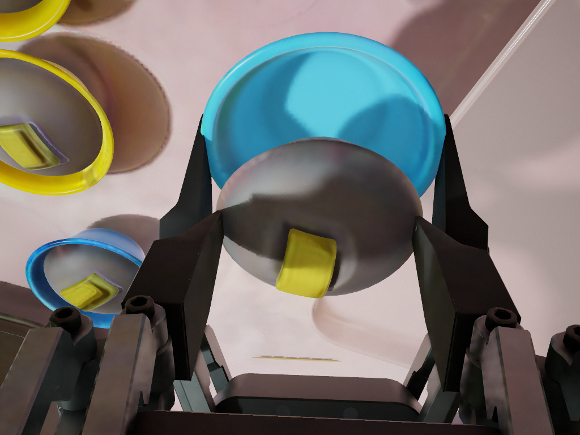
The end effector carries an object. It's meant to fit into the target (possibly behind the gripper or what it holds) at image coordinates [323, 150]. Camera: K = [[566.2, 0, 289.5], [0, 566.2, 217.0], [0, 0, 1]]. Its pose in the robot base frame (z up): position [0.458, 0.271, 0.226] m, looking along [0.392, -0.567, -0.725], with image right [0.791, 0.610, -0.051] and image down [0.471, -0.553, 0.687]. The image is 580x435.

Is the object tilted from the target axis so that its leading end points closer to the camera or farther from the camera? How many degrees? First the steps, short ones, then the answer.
If it were straight, the object would be seen about 40° from end-on
It's seen about 40° from end-on
Its tail end leans 40 - 40 = 0°
=> 0°
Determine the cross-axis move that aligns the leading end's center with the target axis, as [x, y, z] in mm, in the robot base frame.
[-7.8, 10.6, 0.0]
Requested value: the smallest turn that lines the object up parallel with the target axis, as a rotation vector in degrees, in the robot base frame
[0, 0, 0]
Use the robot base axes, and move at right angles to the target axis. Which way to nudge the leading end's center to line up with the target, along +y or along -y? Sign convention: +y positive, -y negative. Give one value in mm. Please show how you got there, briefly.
Move right ≈ 0.6 mm, along [0.78, 0.63, 0.00]
Move farther from the camera ≈ -13.1 mm, along [0.63, -0.78, 0.00]
y: 0.6 × 0.63 + -13.1 × -0.78 = 10.6 mm
=> 10.6
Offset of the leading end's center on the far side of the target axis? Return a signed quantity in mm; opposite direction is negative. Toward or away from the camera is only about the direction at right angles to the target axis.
13.1
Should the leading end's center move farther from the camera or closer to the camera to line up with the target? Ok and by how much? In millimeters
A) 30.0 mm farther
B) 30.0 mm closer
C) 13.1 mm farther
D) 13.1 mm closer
D
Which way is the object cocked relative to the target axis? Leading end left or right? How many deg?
0°
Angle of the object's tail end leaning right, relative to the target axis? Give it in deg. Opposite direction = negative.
0
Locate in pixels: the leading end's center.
(320, 187)
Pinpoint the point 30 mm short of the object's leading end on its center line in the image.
(318, 254)
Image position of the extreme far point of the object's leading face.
(319, 233)
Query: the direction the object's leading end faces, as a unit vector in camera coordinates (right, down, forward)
[0.06, -0.69, 0.72]
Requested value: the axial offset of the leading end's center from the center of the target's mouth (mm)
2.3 mm
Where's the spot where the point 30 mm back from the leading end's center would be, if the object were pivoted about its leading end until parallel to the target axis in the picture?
(319, 254)
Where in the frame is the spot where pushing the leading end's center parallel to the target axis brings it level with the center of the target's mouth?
(320, 182)
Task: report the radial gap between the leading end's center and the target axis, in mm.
13.2 mm
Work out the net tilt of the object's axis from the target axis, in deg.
0°
